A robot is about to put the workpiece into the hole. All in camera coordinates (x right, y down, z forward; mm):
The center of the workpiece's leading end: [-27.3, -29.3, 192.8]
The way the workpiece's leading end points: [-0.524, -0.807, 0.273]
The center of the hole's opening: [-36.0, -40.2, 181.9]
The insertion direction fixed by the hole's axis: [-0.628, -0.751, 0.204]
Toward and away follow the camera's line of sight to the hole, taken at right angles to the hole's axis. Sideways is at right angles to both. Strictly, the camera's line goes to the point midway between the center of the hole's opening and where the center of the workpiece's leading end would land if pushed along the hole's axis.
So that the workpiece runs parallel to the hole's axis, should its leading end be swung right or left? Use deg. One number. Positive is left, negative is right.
7

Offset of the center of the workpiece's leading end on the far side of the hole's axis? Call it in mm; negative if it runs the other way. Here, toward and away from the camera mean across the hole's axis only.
14

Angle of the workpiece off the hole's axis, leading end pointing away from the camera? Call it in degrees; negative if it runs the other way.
4
